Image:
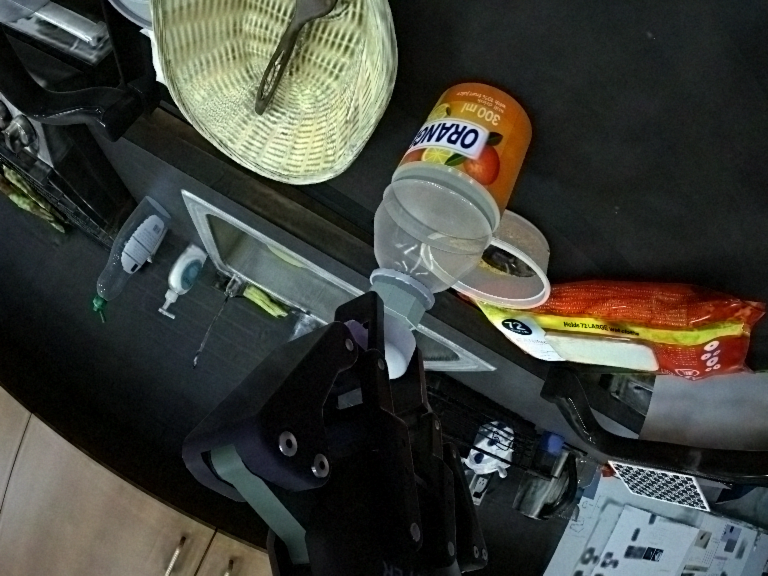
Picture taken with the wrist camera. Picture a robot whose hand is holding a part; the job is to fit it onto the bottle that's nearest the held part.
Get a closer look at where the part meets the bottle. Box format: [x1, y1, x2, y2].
[300, 270, 410, 380]
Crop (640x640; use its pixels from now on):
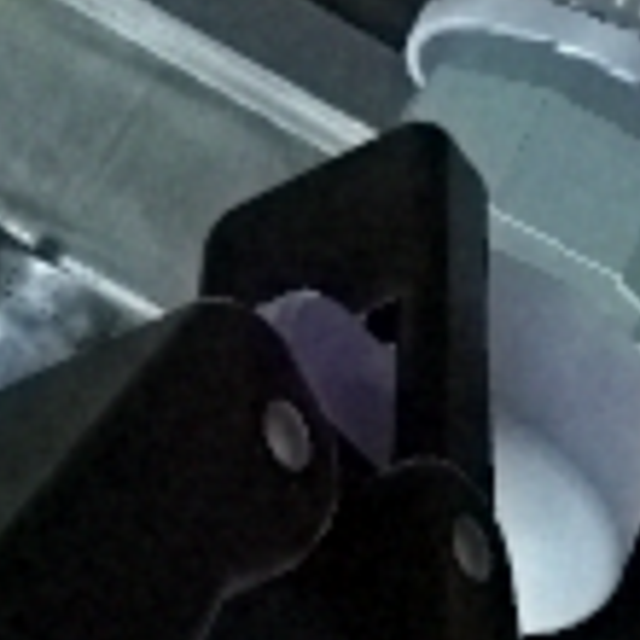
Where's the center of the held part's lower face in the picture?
(468, 376)
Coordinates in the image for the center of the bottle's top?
(513, 273)
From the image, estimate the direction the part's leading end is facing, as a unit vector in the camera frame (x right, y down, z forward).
[0.35, -0.68, 0.65]
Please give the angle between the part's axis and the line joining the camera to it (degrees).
56°
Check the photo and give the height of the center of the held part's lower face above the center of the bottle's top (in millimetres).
9.1 mm
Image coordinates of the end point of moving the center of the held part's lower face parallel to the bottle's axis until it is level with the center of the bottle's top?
(517, 275)
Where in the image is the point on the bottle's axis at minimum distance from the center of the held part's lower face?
(464, 373)
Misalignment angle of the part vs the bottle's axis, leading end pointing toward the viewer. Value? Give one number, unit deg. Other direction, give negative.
-23
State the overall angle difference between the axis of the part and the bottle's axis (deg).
23°
